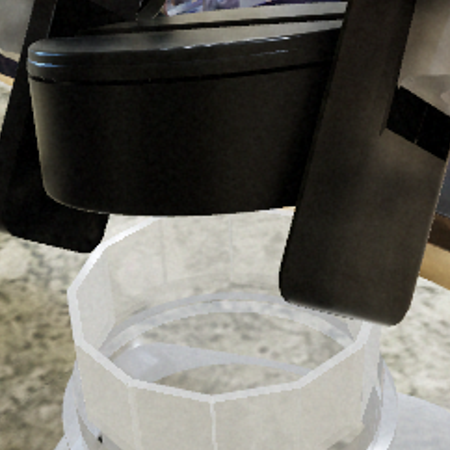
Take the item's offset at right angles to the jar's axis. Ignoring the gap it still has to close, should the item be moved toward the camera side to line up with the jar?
Yes
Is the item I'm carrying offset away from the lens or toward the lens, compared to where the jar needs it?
It's offset away from the lens.
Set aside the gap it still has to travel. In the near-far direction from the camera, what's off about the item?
It's too far from the camera.
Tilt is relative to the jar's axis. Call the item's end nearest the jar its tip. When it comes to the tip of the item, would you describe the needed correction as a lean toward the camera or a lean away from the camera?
Away
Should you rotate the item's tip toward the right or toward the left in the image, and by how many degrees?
Toward the left, 1.5°
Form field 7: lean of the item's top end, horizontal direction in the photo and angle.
Left, 1.5°
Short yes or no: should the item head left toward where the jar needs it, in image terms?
Yes
